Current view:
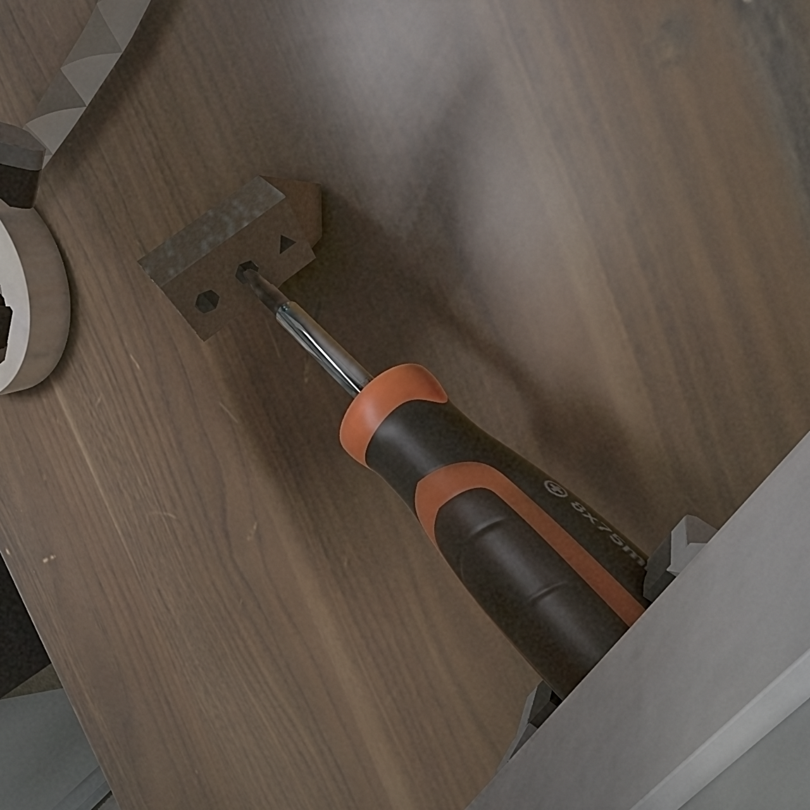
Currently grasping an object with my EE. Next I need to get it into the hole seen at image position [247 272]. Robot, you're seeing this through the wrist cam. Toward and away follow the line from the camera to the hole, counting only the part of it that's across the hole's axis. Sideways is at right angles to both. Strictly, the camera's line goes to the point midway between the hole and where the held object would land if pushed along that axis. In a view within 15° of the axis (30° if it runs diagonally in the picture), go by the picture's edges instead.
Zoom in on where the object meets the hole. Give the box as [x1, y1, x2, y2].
[190, 220, 330, 360]
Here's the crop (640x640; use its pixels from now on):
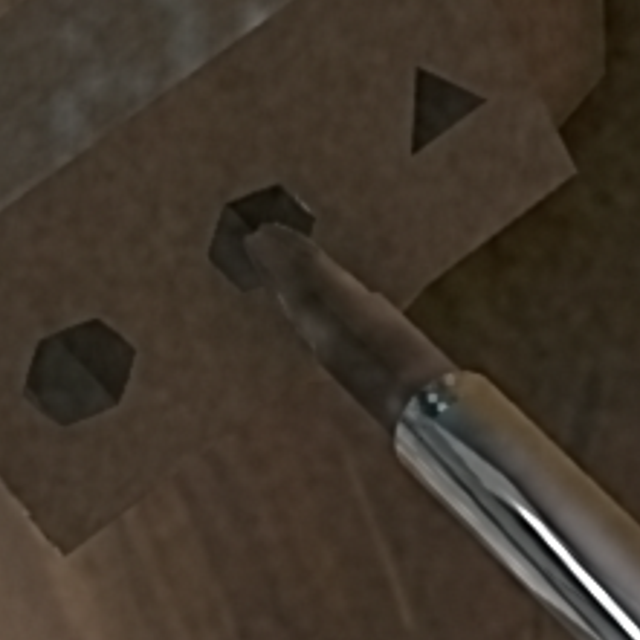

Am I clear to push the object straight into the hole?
Not yet. Swing the object's back end 6 degrees toward the camera, pivoting on its leading end. Move the object 6.7 mm away from the camera. Then guide it straight in.
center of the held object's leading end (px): (258, 238)
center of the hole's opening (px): (261, 238)
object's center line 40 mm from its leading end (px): (573, 546)
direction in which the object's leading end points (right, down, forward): [-0.64, -0.61, 0.46]
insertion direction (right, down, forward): [-0.61, -0.57, 0.55]
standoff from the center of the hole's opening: 8.1 mm
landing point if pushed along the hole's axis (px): (207, 189)
